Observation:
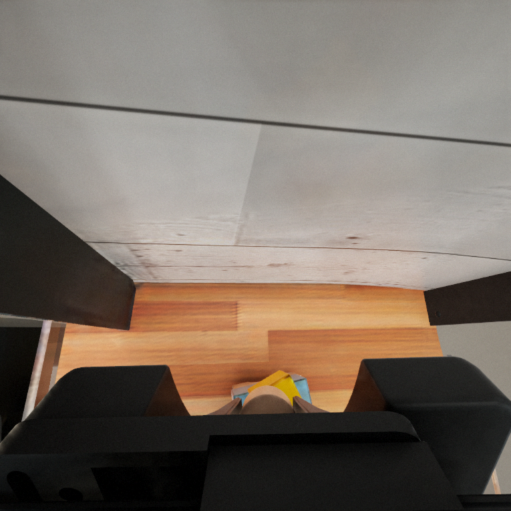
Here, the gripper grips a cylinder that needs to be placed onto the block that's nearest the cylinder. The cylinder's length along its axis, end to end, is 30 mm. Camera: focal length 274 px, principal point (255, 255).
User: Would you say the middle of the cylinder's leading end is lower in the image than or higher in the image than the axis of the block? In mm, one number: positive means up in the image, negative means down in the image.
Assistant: 2.5

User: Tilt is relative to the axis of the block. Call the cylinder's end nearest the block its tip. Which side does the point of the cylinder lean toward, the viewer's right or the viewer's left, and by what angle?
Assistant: The viewer's right, 11°

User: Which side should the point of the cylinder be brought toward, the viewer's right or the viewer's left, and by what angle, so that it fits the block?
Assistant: The viewer's left, 11°

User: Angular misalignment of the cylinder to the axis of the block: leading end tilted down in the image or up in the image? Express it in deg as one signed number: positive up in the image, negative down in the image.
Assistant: -1

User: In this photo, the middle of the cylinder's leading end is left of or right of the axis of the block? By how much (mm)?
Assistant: 15.5 mm left

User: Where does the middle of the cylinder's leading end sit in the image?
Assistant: (267, 413)

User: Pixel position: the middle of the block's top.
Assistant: (281, 405)

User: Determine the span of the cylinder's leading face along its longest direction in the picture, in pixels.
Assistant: 58

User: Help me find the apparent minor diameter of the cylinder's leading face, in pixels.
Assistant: 51

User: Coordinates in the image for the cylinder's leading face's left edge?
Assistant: (241, 413)

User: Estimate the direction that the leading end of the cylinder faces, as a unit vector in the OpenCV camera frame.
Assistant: [0.04, 0.31, 0.95]

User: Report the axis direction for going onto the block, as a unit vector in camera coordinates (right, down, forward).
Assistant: [-0.15, 0.29, 0.94]

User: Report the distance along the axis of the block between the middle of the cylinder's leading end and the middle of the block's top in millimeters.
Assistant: 29.1 mm

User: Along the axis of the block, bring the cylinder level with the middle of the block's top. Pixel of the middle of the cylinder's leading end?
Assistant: (258, 402)

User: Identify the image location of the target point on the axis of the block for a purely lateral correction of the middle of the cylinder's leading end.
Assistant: (294, 417)

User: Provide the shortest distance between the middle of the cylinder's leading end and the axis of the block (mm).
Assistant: 15.7
